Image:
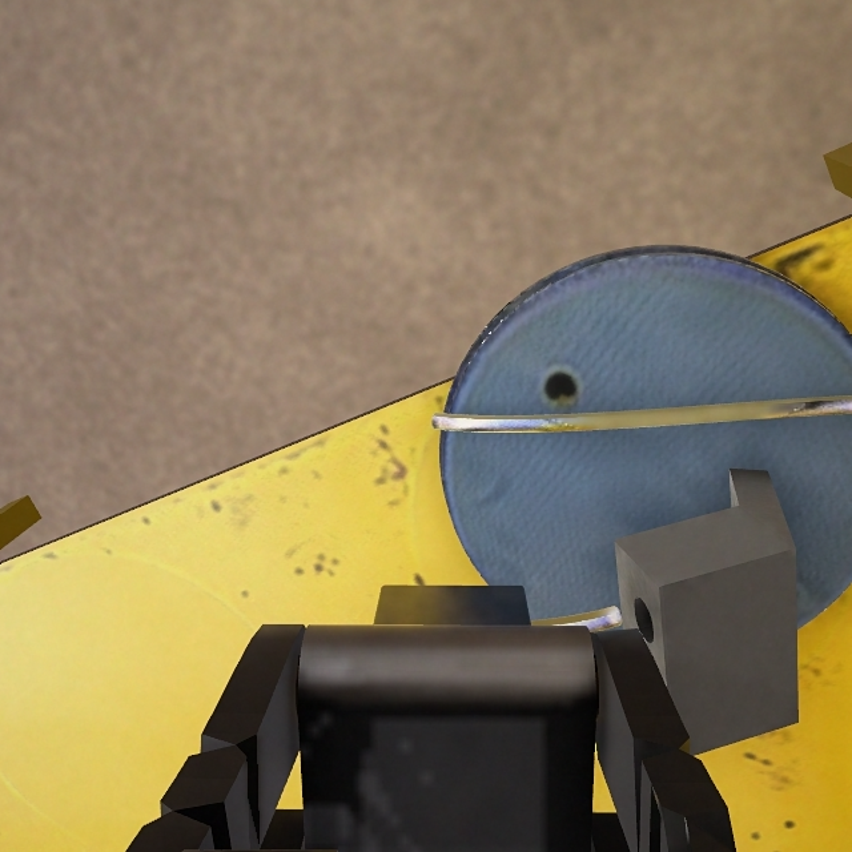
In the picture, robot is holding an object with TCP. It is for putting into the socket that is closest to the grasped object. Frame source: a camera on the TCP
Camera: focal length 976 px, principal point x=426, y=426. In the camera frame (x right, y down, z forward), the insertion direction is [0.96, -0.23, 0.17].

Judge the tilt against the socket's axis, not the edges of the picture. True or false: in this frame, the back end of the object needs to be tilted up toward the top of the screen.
False
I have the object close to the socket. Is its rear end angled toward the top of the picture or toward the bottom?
Top
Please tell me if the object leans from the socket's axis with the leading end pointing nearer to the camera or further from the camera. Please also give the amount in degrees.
nearer, 0.4°
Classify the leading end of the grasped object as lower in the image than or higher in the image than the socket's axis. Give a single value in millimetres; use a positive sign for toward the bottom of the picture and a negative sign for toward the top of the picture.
-1.7
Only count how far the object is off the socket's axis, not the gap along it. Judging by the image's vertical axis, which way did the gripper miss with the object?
Up
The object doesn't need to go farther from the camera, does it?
No, it doesn't.
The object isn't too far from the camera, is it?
Yes, it is.
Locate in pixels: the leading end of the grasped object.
x=620, y=615
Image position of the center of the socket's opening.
x=643, y=619
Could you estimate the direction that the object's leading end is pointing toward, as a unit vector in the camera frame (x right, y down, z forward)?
[0.99, -0.10, 0.13]
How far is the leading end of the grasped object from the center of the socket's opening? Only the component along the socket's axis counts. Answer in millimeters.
3.0 mm
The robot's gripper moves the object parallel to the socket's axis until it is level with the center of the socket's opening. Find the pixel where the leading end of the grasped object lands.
x=636, y=611
